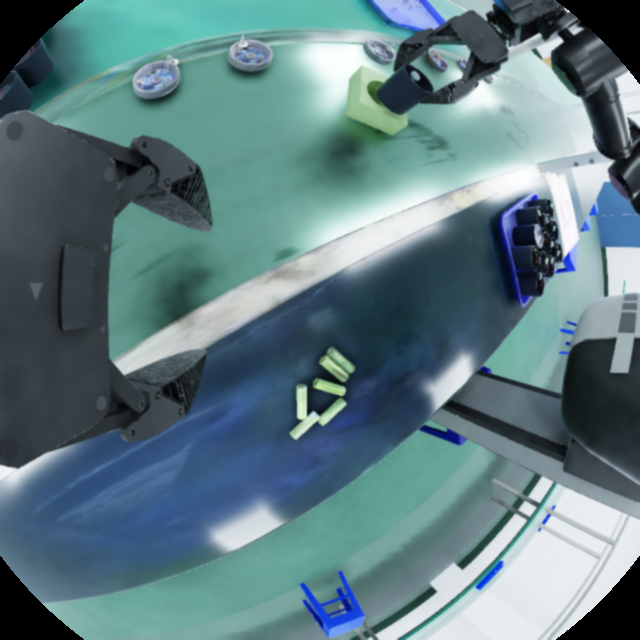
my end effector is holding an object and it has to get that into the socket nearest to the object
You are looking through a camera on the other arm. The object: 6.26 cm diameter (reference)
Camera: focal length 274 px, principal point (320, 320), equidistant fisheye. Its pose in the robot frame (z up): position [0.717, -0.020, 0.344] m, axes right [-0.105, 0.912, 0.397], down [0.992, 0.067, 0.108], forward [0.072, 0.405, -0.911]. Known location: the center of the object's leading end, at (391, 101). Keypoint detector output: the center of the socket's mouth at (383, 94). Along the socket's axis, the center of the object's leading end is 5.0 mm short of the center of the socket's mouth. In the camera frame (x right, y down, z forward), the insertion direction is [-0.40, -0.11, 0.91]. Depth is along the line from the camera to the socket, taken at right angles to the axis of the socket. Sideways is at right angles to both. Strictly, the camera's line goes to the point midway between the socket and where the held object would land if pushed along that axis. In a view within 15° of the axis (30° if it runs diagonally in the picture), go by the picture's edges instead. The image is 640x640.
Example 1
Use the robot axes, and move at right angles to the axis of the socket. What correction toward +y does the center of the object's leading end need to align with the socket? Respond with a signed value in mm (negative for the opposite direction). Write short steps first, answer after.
Move to the right ≈ -16.5 mm, along [0.52, 0.85, 0.00]
Move away from the viewer ≈ 4.4 mm, along [-0.85, 0.52, 0.00]
y: -16.5 × 0.85 + 4.4 × 0.52 = -11.7 mm
=> -11.7

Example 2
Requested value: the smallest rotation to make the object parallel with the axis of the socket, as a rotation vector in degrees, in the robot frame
[4, 8, 0]

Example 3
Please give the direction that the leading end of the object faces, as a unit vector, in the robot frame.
[0.14, -0.06, -0.99]

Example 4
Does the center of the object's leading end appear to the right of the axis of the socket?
yes

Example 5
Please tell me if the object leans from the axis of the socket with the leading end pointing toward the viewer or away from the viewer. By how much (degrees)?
toward, 9°

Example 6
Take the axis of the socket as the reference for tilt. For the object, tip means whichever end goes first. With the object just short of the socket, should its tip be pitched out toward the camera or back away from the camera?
Back away from the camera
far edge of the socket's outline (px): (391, 88)
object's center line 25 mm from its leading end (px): (400, 93)
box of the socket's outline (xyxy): [367, 80, 398, 109]
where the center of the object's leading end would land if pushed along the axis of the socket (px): (389, 102)
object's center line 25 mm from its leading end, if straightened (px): (400, 93)
